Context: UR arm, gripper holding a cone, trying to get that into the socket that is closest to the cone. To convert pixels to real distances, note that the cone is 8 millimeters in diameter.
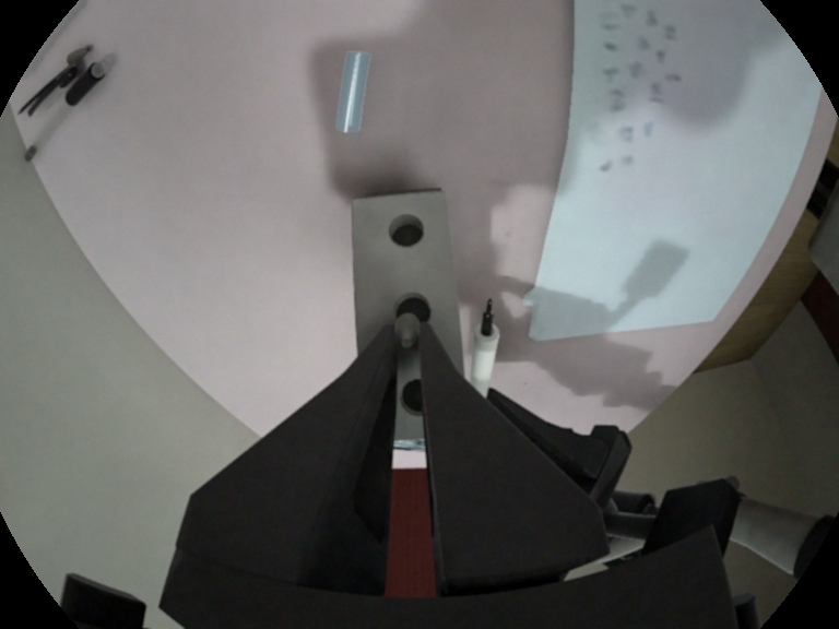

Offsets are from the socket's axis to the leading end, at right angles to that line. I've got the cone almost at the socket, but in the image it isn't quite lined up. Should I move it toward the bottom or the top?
top

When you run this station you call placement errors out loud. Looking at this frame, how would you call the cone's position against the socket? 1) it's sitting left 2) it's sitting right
1

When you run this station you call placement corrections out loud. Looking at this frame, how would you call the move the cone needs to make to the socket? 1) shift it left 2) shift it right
2

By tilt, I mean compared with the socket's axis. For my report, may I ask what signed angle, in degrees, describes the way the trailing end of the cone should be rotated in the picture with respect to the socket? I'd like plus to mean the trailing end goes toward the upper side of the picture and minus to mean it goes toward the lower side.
+24.7°
